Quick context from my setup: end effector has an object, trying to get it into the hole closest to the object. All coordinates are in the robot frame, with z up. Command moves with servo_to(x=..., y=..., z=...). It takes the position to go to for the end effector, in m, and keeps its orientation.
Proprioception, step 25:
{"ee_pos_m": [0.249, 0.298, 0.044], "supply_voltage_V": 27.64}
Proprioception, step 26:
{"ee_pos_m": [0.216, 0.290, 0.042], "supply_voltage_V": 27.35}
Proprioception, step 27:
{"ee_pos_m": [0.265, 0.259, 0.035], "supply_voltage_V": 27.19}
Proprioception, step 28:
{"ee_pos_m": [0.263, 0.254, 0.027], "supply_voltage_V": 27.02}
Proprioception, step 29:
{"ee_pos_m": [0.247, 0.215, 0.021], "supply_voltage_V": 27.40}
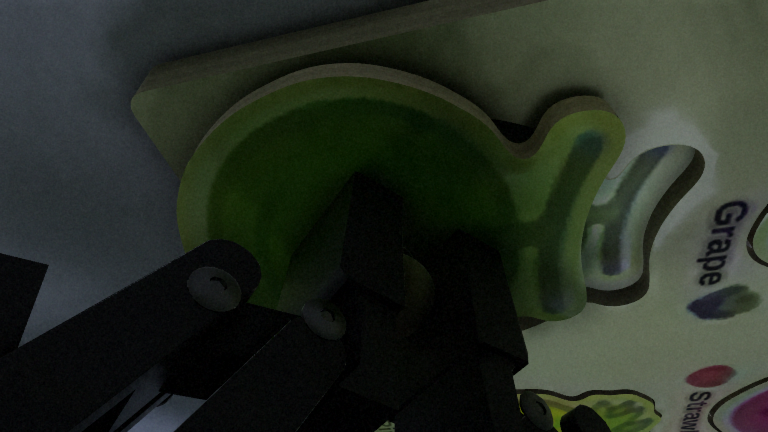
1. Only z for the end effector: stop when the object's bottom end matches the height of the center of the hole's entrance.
servo_to(x=0.247, y=0.215, z=0.015)
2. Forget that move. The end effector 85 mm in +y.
servo_to(x=0.247, y=0.300, z=0.021)
